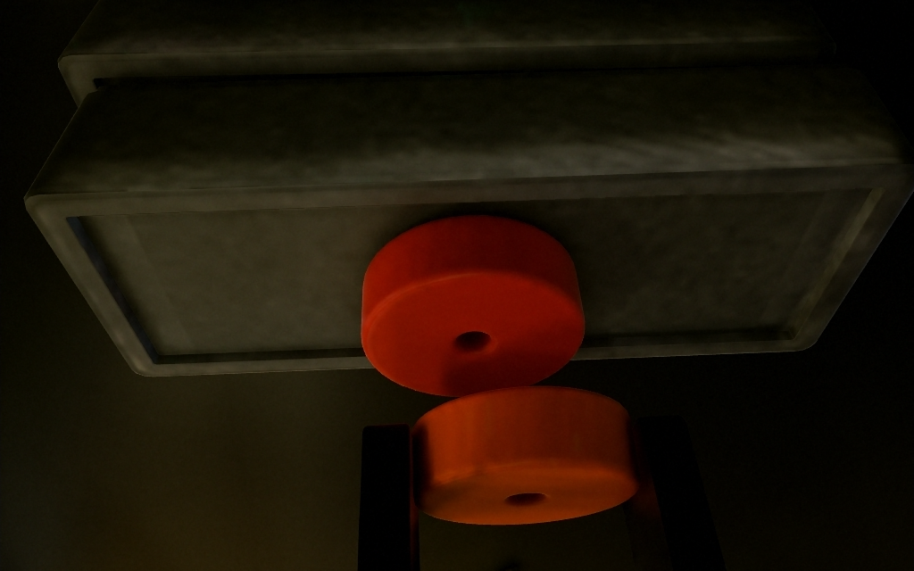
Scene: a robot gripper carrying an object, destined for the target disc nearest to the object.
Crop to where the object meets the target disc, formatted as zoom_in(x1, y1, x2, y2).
zoom_in(250, 90, 730, 570)
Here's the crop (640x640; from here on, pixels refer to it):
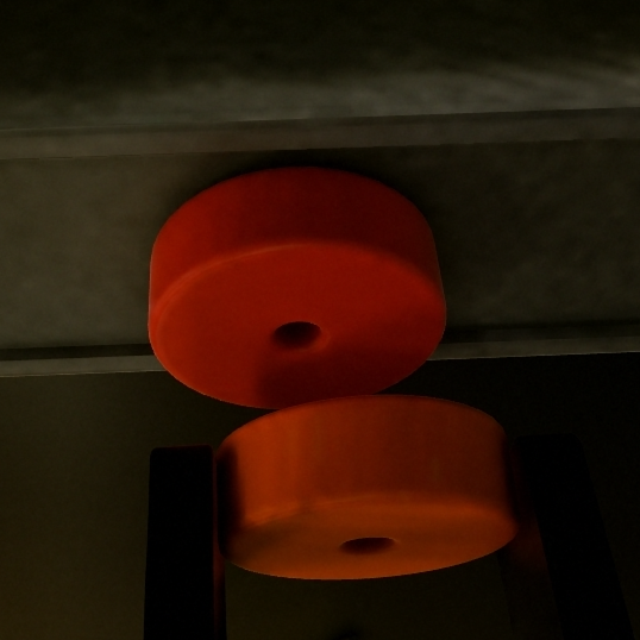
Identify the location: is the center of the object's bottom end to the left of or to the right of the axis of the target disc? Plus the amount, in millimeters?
Right, 6.1 mm
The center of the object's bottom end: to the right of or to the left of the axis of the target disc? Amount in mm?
Right, 6.1 mm
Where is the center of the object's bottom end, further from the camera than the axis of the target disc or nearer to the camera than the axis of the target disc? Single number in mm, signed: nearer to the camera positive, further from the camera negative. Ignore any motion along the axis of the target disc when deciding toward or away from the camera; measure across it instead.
-11.6
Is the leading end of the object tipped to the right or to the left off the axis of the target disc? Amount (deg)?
0 deg
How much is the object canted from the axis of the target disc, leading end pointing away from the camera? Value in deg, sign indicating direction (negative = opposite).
-8
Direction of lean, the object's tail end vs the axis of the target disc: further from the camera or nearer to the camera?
Further
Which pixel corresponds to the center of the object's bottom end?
(359, 447)
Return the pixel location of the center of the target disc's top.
(298, 340)
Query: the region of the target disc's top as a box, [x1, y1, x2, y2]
[148, 247, 448, 414]
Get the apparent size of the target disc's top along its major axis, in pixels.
300 px
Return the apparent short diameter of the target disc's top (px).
165 px
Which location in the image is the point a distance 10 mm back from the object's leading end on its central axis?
(367, 532)
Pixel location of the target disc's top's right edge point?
(448, 329)
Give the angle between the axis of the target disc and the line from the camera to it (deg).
57 deg
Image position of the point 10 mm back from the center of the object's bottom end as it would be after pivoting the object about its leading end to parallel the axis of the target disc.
(366, 528)
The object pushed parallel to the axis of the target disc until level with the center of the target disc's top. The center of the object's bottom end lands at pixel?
(353, 388)
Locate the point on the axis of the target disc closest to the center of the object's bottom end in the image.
(301, 401)
